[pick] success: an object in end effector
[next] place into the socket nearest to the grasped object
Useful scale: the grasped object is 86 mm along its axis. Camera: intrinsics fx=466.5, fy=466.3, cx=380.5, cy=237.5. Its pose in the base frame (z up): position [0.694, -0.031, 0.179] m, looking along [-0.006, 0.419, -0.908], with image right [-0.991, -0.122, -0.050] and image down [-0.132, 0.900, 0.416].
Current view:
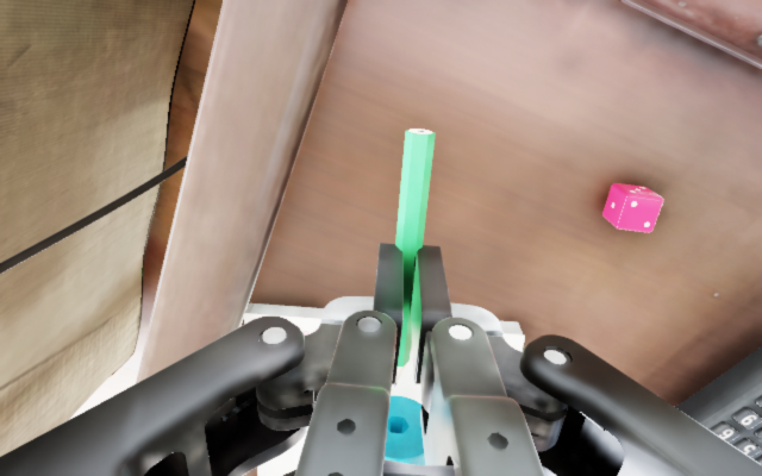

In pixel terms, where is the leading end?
x=394, y=386
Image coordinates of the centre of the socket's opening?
x=397, y=424
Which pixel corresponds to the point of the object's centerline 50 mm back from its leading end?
x=408, y=253
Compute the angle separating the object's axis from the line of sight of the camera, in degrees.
49°
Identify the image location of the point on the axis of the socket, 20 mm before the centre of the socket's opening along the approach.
x=402, y=382
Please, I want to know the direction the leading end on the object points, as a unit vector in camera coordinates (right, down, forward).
[-0.07, 0.91, 0.40]
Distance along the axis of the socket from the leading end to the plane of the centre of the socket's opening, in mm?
23.2 mm
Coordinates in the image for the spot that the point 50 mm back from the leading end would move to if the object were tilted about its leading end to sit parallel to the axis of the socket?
x=409, y=254
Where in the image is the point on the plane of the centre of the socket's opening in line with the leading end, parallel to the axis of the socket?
x=388, y=436
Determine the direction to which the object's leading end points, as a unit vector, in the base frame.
[-0.05, 1.00, 0.02]
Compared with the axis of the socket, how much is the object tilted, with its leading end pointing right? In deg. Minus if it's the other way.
0
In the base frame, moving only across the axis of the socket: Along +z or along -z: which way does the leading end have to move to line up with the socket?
-z
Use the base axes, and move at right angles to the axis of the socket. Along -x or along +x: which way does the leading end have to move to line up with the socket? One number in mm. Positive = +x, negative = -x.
-2.8
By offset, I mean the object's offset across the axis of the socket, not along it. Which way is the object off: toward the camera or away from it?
Toward the camera, 6.0 mm.
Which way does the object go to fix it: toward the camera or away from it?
Away from the camera, 6.0 mm.
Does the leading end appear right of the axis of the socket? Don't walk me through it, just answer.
no
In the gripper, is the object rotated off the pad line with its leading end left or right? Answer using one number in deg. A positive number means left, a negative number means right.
0
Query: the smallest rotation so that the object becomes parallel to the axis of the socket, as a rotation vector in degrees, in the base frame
[-1, 0, 0]
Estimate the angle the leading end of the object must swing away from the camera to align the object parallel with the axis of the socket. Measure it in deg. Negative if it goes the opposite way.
1
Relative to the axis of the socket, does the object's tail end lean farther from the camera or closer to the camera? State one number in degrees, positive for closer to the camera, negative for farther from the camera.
-1
